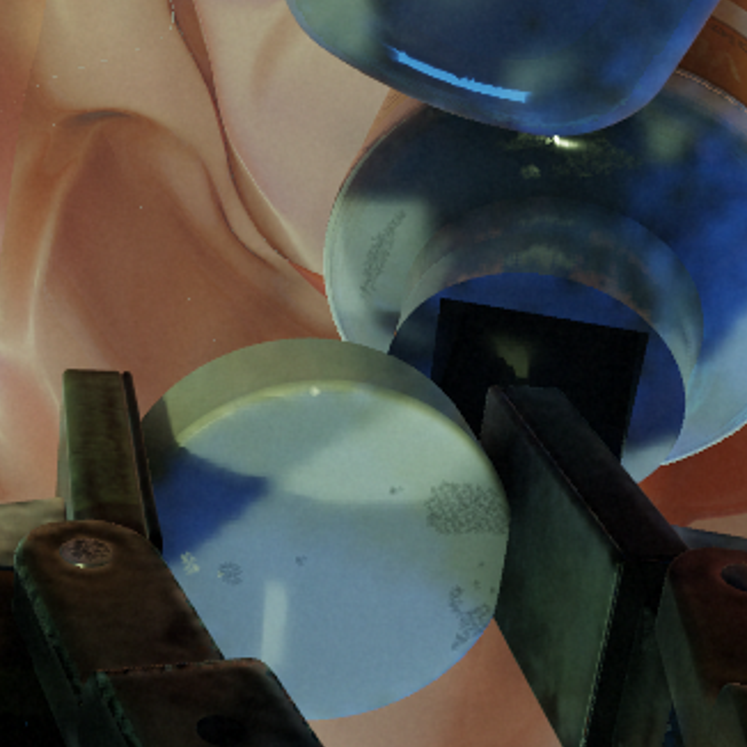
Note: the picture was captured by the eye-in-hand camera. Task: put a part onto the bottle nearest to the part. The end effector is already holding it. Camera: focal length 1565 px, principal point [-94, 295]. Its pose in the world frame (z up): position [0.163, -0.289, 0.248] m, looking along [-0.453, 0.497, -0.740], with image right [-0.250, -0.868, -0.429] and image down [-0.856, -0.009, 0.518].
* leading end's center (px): [295, 506]
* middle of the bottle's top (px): [528, 394]
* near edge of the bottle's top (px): [571, 278]
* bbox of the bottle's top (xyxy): [384, 272, 685, 505]
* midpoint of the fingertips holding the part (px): [295, 459]
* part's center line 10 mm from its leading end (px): [312, 554]
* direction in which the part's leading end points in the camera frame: [0.06, -0.36, 0.93]
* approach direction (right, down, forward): [0.43, -0.52, 0.74]
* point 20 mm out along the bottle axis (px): [501, 505]
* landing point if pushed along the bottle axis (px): [339, 397]
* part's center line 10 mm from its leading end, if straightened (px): [272, 566]

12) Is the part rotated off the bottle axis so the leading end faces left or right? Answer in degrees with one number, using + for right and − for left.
-21

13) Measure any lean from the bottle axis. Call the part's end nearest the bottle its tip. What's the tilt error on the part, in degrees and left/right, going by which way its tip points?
21° left

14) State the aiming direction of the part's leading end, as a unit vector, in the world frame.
[-0.13, 0.41, -0.90]

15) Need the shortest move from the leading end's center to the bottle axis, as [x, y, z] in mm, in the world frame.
[1.5, -21.0, 0.0]

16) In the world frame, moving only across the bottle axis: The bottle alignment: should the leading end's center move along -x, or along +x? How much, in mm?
+x, 2 mm

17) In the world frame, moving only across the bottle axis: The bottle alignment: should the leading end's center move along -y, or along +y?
-y

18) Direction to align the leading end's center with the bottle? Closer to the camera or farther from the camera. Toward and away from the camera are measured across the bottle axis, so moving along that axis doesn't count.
closer

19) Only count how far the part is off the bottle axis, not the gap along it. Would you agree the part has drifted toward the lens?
No

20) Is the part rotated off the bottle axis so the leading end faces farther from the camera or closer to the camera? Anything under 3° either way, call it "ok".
farther

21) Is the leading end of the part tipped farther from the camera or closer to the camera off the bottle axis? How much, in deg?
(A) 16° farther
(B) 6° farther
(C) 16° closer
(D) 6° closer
A
